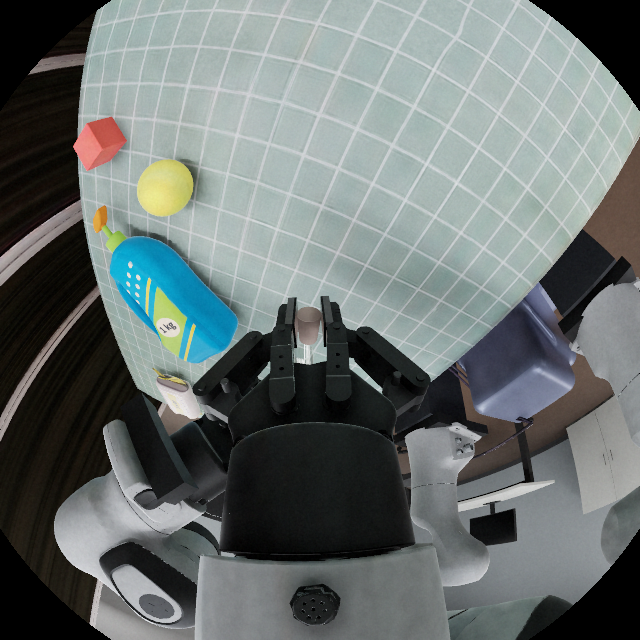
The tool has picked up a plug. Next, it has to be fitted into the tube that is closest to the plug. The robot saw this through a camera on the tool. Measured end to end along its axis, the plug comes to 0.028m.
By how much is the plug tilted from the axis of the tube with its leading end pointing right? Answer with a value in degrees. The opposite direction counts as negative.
-4
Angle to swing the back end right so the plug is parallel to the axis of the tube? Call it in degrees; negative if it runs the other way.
-4
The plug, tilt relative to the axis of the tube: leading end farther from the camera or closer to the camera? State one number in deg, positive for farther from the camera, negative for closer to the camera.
-3
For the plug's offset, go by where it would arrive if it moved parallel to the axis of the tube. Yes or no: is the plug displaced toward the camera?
Yes
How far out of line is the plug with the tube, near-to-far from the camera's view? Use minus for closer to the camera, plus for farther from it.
-3.7 mm
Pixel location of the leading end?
(308, 338)
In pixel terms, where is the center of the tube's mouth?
(303, 350)
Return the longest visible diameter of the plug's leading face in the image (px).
18 px
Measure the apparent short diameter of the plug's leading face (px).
13 px
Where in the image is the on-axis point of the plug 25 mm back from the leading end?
(308, 316)
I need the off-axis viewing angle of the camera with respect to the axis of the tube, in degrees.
39 degrees
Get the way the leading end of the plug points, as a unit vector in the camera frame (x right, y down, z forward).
[-0.05, 0.76, 0.65]
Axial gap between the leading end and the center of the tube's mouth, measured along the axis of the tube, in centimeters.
2.03 cm
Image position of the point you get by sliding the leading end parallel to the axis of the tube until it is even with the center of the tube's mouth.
(309, 353)
